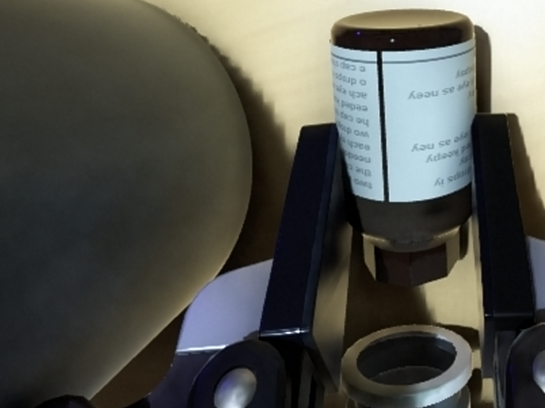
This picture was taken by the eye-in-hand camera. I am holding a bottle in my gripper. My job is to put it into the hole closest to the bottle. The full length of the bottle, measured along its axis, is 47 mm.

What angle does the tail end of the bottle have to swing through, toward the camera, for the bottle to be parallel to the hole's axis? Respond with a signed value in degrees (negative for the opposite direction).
-11
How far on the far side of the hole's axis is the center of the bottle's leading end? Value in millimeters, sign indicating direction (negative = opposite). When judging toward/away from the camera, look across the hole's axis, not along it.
+2.7
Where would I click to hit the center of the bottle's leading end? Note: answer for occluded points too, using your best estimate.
(412, 258)
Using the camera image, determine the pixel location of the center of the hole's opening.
(406, 356)
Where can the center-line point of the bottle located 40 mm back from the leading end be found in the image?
(403, 57)
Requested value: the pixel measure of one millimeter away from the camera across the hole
2.9
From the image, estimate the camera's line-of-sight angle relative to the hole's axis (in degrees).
62 degrees
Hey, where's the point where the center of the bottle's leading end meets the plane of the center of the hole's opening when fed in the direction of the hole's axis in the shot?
(416, 347)
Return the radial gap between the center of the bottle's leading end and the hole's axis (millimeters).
3.3 mm
